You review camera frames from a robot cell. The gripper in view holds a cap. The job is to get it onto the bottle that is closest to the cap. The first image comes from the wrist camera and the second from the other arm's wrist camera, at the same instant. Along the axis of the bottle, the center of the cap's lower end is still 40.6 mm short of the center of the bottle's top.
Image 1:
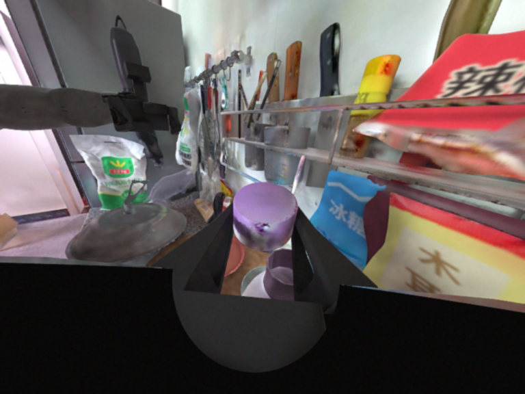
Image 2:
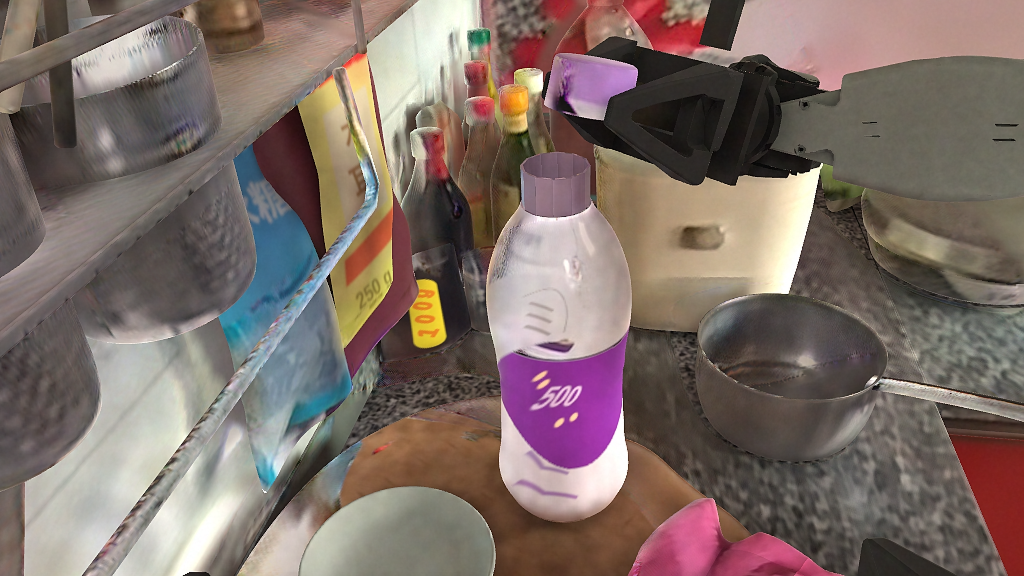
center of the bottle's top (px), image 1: (289, 264)
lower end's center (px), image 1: (263, 224)
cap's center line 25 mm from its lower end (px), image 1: (265, 202)
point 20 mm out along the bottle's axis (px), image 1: (292, 248)
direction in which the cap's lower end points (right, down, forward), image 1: [-0.07, 0.77, 0.63]
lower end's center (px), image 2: (586, 111)
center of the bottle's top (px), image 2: (555, 165)
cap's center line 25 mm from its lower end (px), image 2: (595, 66)
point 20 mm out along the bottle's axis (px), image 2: (554, 134)
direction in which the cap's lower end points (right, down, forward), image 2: [-0.16, 0.92, 0.37]
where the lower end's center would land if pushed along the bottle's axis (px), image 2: (586, 178)
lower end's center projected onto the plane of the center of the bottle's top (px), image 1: (259, 260)
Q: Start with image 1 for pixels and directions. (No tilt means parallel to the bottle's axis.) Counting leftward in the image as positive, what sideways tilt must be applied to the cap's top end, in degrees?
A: 2°
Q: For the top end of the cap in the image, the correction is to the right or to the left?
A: left
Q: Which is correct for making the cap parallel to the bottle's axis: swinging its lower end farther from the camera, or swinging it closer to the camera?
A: closer
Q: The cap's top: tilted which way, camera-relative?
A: Toward the camera.
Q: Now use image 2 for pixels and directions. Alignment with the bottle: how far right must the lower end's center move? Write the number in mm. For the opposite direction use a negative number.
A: -19
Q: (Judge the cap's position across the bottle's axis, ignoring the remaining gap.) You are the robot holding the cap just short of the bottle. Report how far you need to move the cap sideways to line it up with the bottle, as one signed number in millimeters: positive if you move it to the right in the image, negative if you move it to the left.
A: -19 mm
